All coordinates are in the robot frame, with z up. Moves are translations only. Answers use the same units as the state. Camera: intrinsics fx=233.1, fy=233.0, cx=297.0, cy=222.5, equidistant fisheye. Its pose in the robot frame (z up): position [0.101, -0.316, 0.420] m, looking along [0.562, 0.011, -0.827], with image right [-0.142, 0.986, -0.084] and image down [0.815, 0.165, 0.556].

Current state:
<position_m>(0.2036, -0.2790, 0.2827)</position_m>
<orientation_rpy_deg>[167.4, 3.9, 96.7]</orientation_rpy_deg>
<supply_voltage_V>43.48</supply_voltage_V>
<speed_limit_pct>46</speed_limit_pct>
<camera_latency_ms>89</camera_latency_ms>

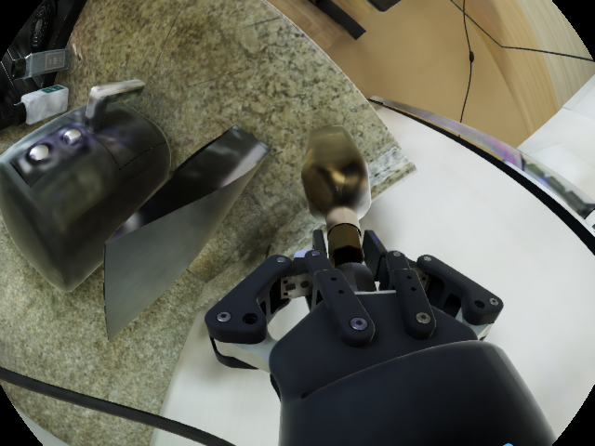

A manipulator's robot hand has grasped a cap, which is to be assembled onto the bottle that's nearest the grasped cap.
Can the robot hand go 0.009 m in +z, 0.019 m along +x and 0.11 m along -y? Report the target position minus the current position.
(0.0190, -0.1100, 0.0090)
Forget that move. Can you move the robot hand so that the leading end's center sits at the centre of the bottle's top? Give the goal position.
(0.2020, -0.2793, 0.2657)
